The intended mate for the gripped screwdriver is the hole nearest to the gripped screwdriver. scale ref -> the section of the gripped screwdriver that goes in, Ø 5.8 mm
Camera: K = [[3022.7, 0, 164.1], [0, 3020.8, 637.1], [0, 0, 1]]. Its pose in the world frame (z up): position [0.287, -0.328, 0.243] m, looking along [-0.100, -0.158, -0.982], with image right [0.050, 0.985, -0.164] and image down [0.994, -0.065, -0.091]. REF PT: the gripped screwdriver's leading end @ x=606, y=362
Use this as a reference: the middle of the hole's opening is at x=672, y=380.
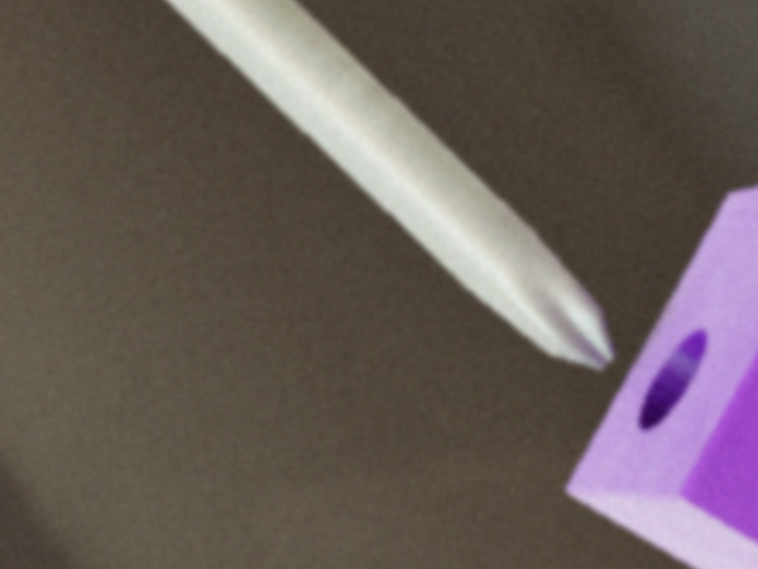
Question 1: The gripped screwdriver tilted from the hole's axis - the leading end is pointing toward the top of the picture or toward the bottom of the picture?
Down

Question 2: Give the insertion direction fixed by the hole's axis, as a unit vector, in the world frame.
[0.50, 0.78, -0.36]

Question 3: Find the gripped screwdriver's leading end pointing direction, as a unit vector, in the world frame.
[0.68, 0.65, -0.35]

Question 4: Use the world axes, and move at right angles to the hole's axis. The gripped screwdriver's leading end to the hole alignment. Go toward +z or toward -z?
+z

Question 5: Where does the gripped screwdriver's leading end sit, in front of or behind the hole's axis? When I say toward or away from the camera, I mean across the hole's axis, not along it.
Behind

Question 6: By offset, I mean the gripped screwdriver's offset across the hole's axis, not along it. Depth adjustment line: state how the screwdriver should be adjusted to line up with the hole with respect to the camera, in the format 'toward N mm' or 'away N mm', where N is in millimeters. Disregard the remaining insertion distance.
toward 8.5 mm

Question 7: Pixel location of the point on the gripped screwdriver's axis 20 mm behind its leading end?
x=400, y=163

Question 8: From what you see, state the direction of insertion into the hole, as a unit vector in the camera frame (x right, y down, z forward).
[0.86, 0.48, 0.18]

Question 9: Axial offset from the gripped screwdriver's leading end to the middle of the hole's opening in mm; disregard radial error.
2.2 mm

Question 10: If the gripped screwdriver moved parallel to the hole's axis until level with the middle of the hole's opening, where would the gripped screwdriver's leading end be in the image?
x=633, y=378
